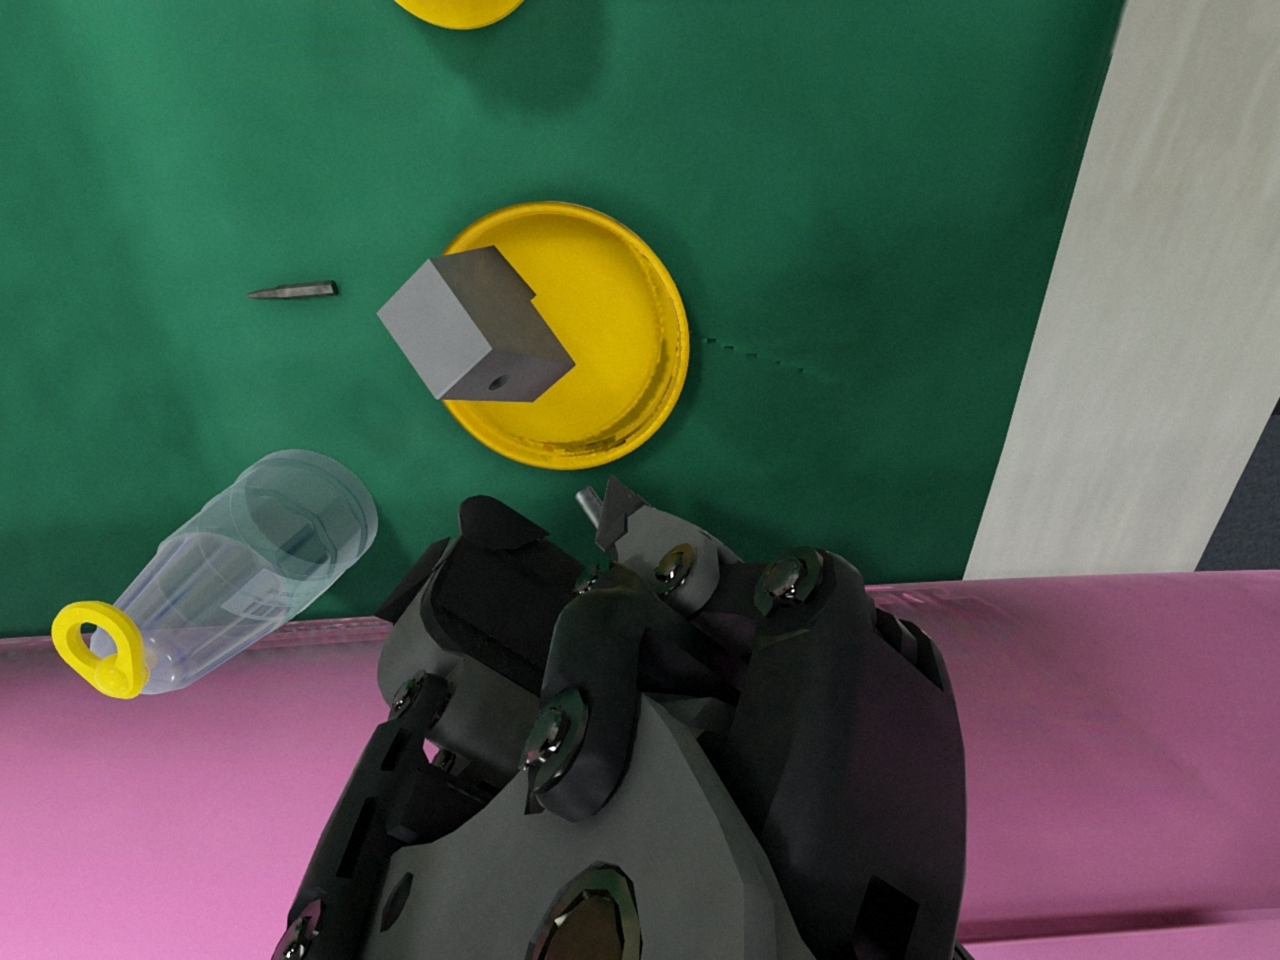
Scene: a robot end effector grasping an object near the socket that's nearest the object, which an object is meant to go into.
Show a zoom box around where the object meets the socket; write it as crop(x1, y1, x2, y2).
crop(410, 340, 610, 540)
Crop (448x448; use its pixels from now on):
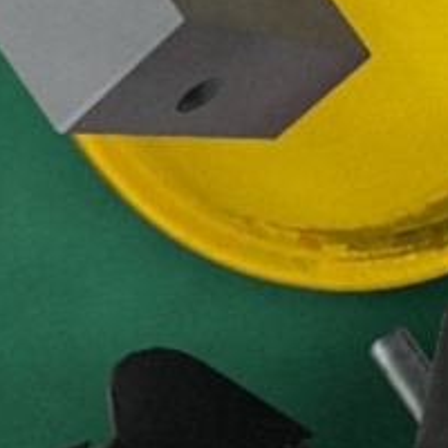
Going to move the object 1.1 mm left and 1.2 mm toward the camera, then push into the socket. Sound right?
Yes. It's already straight, so go ahead.
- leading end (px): (385, 337)
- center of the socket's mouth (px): (201, 94)
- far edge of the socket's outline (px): (207, 102)
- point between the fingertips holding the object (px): (446, 419)
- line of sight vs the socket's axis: 70°
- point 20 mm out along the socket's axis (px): (306, 244)
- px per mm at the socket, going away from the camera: 3.2
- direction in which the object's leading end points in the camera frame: [-0.58, -0.81, 0.06]
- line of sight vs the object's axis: 84°
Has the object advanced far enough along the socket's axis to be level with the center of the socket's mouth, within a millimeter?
no
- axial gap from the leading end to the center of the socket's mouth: 33.0 mm
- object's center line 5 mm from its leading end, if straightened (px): (412, 375)
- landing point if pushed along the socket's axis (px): (212, 92)
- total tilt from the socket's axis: 1°
